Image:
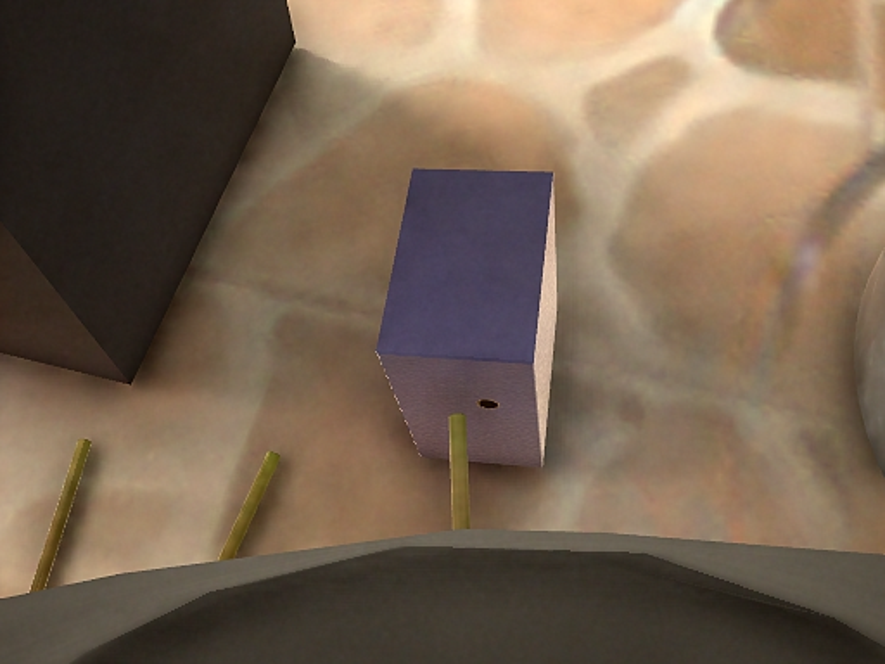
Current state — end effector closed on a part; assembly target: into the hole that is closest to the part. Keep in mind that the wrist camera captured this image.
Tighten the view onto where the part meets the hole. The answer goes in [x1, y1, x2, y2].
[370, 370, 580, 580]
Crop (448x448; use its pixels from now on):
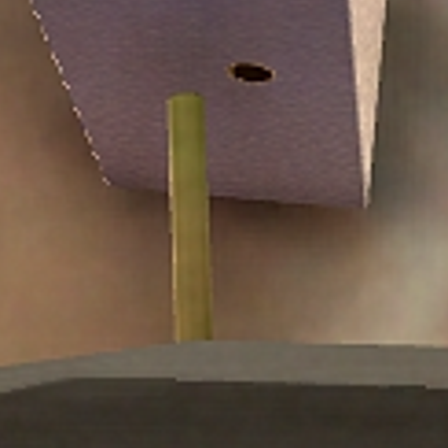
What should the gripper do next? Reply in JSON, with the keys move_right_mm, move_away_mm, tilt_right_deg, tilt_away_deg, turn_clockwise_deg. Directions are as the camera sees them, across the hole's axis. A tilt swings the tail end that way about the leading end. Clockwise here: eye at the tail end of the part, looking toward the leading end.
{"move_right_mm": 6.4, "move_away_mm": 4.6, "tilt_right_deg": -9, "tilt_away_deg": 0, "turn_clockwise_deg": 0}
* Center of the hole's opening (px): (250, 73)
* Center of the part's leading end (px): (186, 99)
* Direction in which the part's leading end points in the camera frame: [-0.01, -0.88, 0.47]
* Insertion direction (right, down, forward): [0.14, -0.87, 0.47]
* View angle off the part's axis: 67°
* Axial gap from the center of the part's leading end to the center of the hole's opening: 6.0 mm
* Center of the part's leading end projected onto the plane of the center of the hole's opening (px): (193, 47)
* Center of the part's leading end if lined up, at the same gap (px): (244, 124)
